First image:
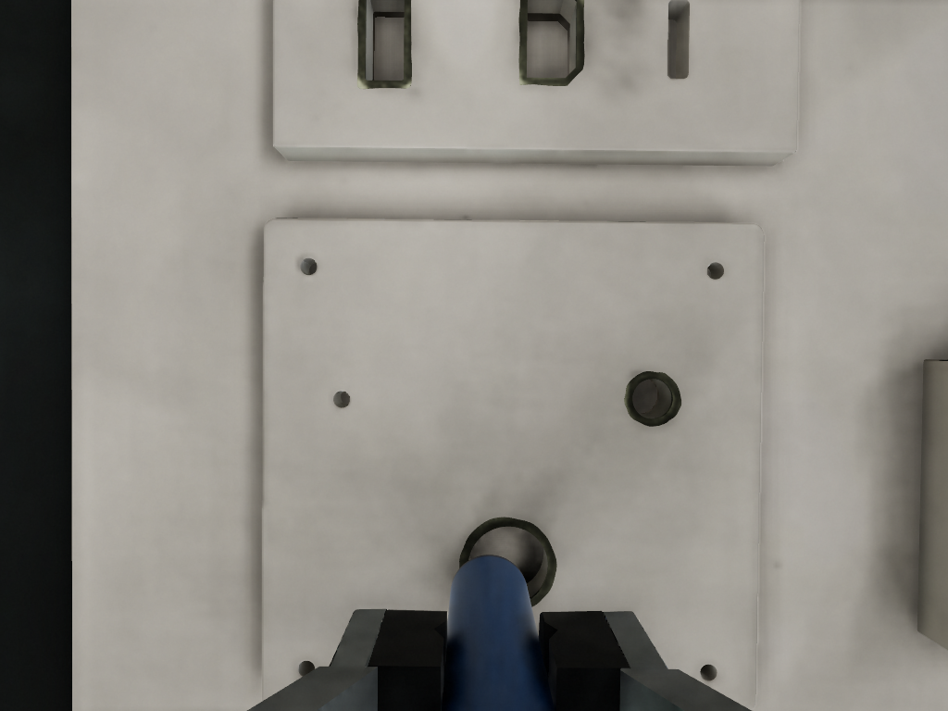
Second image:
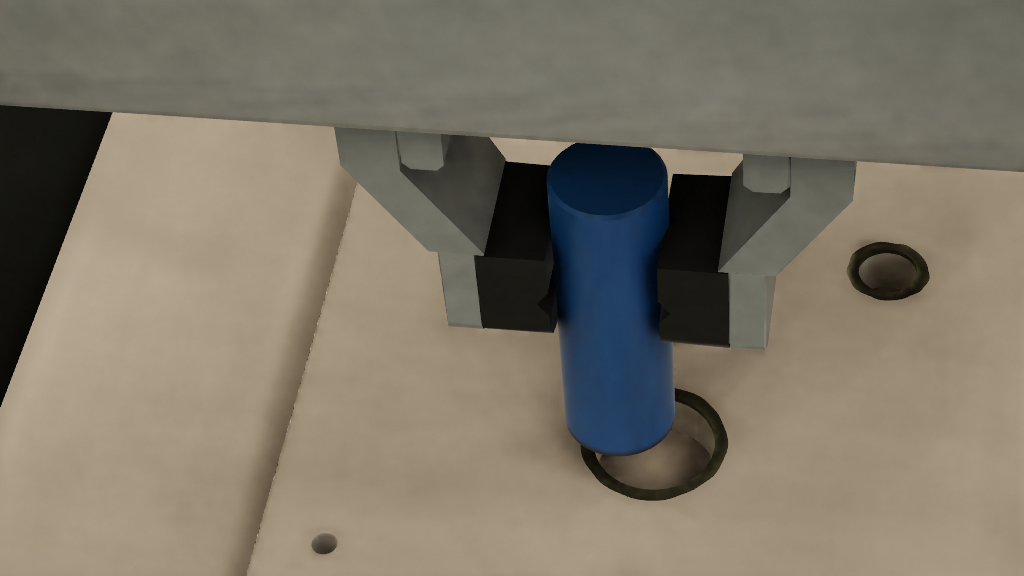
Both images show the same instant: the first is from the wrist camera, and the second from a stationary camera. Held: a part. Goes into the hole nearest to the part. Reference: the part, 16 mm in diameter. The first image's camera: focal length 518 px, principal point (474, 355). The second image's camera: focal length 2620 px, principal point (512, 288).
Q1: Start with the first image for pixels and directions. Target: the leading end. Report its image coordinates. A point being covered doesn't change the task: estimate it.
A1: (488, 591)
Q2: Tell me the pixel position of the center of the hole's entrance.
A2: (508, 566)
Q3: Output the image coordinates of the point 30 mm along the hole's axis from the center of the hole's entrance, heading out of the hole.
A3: (520, 642)
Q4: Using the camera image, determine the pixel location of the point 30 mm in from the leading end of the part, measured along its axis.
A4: (495, 684)
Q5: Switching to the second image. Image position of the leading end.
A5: (620, 416)
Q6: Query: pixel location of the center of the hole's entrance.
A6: (654, 441)
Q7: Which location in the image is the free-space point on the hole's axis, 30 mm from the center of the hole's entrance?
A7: (648, 305)
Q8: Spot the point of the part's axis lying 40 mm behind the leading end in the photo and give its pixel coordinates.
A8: (609, 222)
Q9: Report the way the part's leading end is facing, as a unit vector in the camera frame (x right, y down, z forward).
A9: [0.06, 0.68, 0.73]
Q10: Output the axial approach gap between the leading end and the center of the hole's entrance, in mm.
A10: 8 mm
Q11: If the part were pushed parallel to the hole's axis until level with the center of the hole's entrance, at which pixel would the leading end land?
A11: (622, 450)
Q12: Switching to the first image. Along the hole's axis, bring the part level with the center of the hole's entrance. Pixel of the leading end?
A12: (487, 575)
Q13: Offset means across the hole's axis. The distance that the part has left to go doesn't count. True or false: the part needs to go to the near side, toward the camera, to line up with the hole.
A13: True
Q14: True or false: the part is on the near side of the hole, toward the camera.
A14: False
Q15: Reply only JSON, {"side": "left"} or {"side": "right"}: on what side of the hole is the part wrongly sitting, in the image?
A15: {"side": "left"}
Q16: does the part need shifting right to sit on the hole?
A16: yes
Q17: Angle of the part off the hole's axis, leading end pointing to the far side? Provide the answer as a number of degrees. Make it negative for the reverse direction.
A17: 1
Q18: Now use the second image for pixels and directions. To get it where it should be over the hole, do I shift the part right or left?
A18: right
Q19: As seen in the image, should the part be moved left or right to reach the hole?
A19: Right
